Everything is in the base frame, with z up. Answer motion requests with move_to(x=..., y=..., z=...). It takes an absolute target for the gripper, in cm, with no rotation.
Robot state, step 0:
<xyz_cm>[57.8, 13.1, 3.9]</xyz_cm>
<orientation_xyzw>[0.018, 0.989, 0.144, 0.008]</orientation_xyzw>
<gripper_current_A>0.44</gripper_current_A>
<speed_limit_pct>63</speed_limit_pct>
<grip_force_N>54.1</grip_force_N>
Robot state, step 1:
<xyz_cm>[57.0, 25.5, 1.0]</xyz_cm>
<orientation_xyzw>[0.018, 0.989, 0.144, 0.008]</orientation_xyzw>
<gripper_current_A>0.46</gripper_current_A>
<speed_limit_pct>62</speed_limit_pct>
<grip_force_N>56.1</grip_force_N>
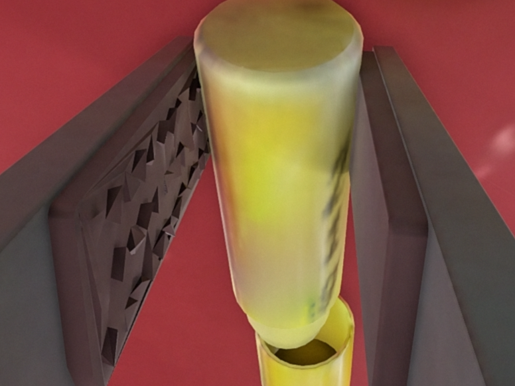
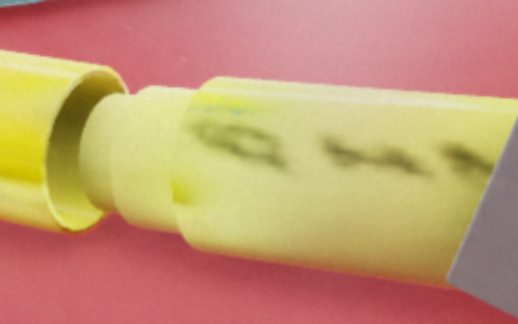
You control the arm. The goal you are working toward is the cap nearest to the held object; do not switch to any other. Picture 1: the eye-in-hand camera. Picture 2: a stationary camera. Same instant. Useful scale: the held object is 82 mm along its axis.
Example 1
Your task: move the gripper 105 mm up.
move_to(x=57.0, y=25.5, z=11.5)

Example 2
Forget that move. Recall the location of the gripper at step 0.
[57.8, 13.1, 3.9]
